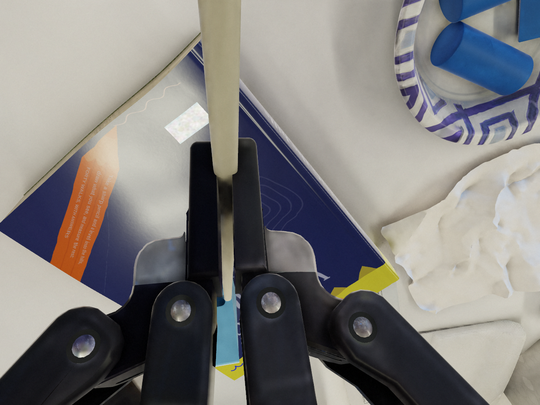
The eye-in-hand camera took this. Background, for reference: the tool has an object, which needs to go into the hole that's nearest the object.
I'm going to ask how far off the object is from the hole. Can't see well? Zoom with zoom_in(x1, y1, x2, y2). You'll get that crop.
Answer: zoom_in(180, 260, 280, 360)
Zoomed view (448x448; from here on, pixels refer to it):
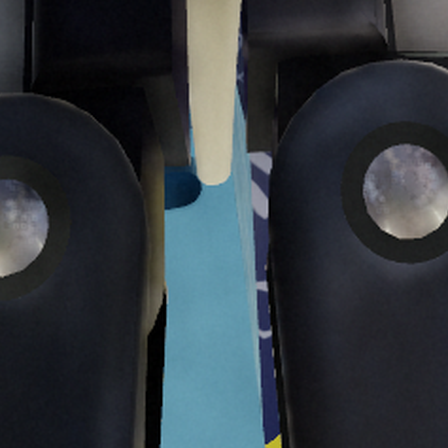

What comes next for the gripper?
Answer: Shift the object 6.6 mm left and 3.9 mm up in the image. Then push it straight in.
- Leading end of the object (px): (214, 173)
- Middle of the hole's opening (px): (172, 181)
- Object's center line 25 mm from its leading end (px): (212, 125)
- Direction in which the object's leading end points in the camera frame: [-0.09, 0.46, 0.88]

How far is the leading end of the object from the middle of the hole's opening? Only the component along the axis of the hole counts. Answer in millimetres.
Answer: Can't tell exactly when looking along the axis: probably 21 to 48 mm. A side view would settle it.
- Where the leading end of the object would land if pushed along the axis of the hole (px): (216, 209)
